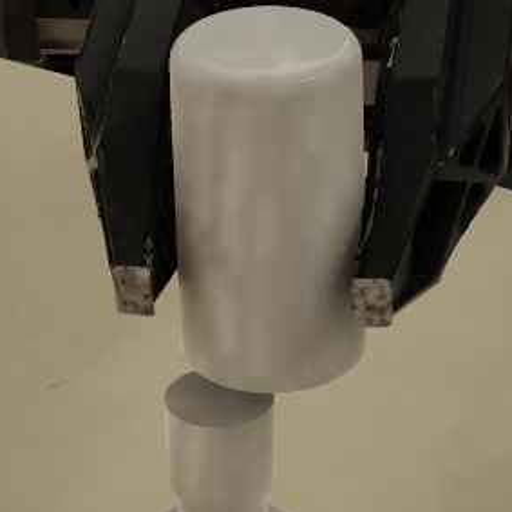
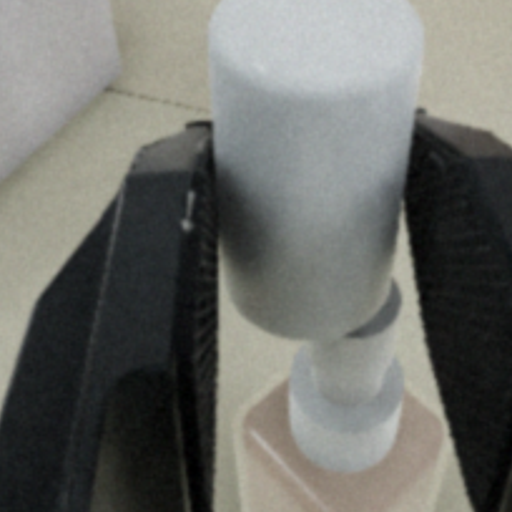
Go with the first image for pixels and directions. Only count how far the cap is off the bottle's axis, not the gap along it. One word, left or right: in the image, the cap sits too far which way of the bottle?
right

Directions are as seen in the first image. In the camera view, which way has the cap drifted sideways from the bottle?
To the right
